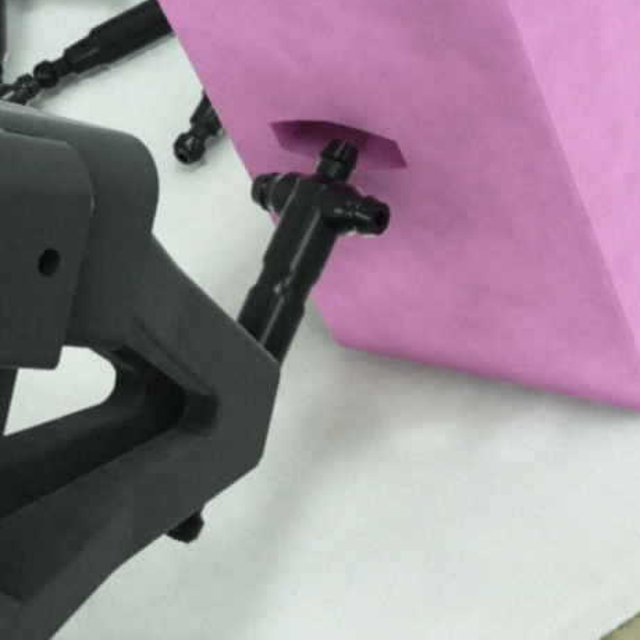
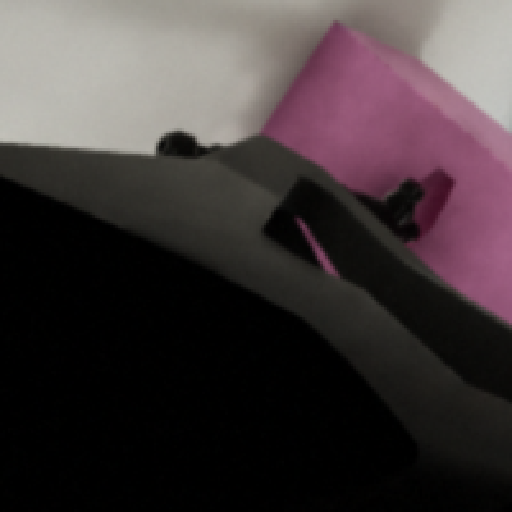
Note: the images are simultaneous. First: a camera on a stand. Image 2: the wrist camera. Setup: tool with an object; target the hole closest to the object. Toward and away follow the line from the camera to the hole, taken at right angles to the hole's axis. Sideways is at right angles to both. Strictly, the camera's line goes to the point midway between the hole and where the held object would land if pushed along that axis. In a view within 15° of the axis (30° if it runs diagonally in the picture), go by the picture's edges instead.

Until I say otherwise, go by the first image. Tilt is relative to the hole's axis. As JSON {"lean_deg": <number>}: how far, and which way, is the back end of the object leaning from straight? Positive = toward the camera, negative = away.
{"lean_deg": -18.3}
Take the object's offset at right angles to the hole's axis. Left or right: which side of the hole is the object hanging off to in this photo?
right
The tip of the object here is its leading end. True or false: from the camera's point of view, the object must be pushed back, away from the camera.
True
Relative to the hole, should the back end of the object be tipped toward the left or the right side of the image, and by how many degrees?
Toward the left side, 11.5 degrees
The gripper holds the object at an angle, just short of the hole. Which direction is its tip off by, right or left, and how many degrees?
Left, 11.5 degrees
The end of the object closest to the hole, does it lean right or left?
It leans left.
